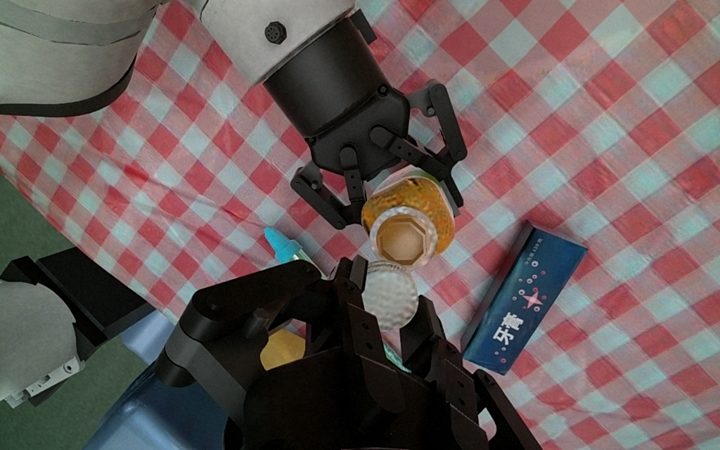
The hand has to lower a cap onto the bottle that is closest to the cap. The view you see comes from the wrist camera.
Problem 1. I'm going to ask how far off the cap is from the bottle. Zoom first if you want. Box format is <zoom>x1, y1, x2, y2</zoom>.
<zoom>310, 170, 500, 360</zoom>
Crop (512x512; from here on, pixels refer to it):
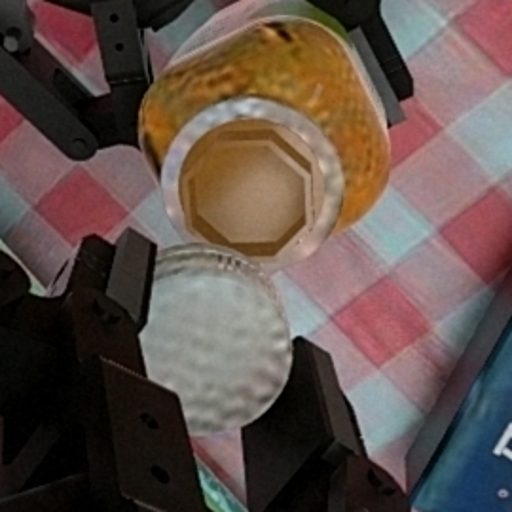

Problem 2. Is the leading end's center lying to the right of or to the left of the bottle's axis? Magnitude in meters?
left, 0.0029 m

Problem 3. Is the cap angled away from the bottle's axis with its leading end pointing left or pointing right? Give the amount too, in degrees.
left, 7.9°

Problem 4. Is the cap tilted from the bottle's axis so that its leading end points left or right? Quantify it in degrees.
left, 7.9°

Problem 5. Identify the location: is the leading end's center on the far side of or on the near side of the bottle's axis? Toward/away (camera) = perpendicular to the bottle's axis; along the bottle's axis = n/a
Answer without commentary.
far side

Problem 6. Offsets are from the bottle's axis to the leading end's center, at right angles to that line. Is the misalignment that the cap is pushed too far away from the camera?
Yes
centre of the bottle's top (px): (246, 203)
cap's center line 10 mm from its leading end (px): (198, 348)
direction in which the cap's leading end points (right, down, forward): [0.05, -0.27, 0.96]
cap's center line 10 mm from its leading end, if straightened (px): (191, 347)
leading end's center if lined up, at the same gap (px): (236, 241)
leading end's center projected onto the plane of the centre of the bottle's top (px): (211, 278)
